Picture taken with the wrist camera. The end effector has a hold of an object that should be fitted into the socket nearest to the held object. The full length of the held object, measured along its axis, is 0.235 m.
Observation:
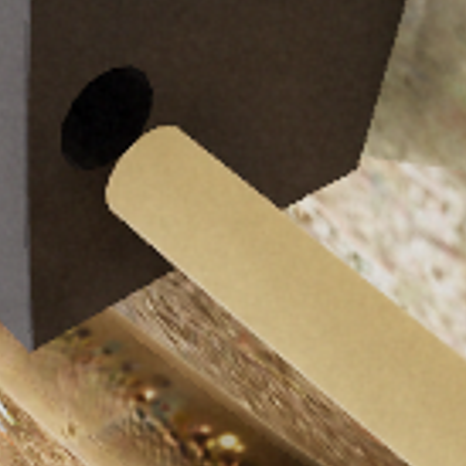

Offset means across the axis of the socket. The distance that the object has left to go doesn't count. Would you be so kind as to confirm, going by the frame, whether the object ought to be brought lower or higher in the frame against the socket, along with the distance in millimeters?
Higher, 2.0 mm
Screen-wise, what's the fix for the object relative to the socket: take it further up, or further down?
Take it further up on the screen.
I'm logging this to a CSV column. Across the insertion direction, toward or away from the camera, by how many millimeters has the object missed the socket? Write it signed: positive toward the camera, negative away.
-6.8
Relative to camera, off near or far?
Far
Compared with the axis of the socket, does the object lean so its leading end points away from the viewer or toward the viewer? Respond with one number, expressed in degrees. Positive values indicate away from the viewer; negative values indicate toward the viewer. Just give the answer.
-13
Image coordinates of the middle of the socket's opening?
(107, 119)
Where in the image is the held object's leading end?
(136, 162)
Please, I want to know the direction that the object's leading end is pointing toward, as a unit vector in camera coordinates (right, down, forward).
[-0.78, -0.62, 0.07]
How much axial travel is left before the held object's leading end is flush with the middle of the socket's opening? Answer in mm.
3.1 mm
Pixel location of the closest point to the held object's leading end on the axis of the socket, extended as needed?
(122, 131)
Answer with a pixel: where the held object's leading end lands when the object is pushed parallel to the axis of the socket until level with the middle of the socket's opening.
(121, 150)
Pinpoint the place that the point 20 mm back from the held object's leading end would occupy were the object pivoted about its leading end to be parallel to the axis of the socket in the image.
(236, 245)
